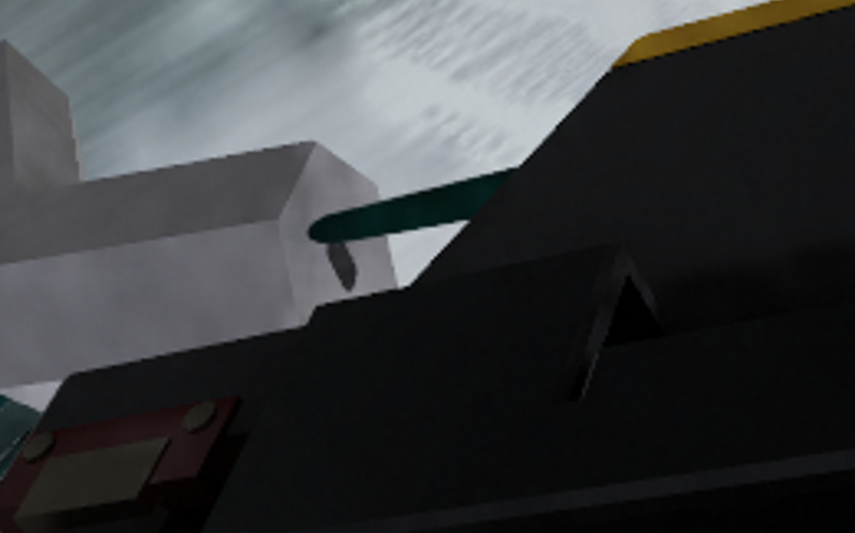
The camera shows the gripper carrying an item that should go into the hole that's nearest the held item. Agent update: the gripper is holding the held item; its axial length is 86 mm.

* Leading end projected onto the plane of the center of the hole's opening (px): [304, 234]
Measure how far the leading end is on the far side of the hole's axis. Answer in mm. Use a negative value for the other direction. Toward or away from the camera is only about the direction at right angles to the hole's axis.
-7.4
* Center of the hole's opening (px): [342, 261]
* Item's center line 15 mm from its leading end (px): [421, 209]
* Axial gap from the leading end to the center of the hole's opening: 1.0 mm
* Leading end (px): [312, 233]
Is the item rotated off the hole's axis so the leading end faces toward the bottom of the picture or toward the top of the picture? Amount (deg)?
Down, 2.5°
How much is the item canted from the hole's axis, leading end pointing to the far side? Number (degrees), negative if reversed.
8.8
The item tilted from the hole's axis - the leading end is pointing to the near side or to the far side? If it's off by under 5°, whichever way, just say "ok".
Far side
